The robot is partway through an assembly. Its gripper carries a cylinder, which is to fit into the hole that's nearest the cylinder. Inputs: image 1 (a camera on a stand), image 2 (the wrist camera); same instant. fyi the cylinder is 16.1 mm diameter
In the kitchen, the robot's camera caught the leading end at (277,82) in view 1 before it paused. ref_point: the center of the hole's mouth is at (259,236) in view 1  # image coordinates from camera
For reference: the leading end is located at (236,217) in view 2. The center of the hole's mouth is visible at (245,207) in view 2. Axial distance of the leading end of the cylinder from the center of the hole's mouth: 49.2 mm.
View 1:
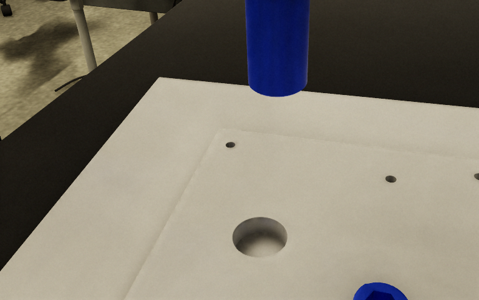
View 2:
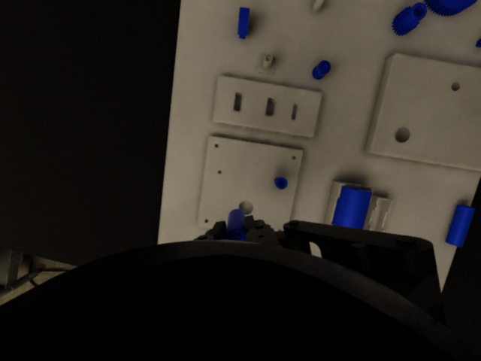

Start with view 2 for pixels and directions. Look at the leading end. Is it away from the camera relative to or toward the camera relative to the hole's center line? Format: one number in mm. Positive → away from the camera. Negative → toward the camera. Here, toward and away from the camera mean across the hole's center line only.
-6.2
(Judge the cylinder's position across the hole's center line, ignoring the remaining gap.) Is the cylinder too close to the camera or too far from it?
Too close
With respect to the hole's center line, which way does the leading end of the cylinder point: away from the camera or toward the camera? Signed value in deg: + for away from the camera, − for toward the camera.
+1
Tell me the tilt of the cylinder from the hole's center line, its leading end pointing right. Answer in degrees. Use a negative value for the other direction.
0
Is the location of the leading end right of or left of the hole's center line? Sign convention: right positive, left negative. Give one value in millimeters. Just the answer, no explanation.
-10.3
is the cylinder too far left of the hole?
yes
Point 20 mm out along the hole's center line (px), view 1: (257,188)
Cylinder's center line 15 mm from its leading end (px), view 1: (277,31)
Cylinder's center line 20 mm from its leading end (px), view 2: (236,224)
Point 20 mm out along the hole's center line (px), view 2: (246,213)
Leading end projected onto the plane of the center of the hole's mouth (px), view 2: (236,203)
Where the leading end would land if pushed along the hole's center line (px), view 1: (279,213)
